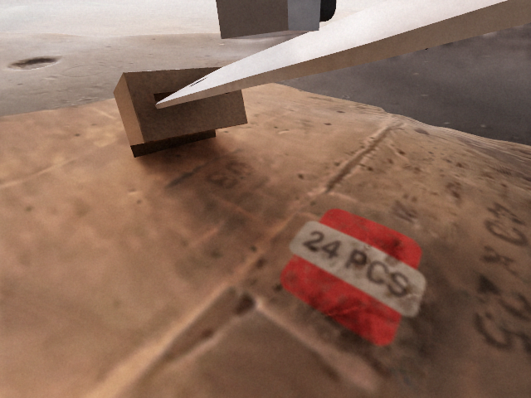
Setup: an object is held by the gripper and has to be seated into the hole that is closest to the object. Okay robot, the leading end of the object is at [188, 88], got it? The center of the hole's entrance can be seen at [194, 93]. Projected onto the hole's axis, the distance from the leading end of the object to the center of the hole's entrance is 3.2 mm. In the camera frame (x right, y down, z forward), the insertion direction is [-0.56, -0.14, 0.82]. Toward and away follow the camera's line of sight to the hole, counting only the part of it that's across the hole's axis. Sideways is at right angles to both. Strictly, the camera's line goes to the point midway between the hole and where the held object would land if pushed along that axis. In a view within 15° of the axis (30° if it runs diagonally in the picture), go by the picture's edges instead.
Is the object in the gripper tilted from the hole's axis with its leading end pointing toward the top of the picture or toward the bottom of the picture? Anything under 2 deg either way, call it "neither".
up

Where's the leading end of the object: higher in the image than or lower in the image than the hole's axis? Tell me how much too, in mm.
higher, 2.9 mm

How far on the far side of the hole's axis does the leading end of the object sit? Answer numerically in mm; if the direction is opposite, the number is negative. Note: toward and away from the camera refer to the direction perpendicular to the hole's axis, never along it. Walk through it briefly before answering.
Leading end at [188, 88], hole at [194, 93]
Gap along the axis ≈ 3.2 mm
Pushed straight in, it lands at [185, 89]
Its miss has a component of 5.6 px nearer to the camera
Scale that way ≈ 2.14 px/mm
Offset = 5.6 / 2.14 = 2.6 mm
Final answer: -2.6

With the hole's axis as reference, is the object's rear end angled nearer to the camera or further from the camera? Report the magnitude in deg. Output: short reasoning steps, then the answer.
Leading end at [188, 88]
50 mm back along its center line: [246, 68]
If it were straight, that would be at [248, 50]
The difference has a component of 9.6 px nearer to the camera
At about 3.12 px/mm, that's 9.6 / 3.12 = 3.1 mm
Its rear end leans asin(3.1 / 50) = 4° that way, so its leading end points further from the camera
Final answer: nearer, 4 deg

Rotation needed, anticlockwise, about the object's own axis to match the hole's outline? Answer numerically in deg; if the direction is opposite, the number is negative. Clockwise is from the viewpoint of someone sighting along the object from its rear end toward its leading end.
-20

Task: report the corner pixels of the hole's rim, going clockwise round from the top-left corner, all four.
[153, 93], [228, 86], [229, 93], [155, 101]

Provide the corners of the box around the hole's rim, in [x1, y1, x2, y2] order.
[153, 86, 229, 101]

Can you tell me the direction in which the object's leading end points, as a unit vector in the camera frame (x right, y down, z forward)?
[-0.55, -0.23, 0.81]

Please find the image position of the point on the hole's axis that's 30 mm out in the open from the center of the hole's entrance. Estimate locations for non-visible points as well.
[224, 77]
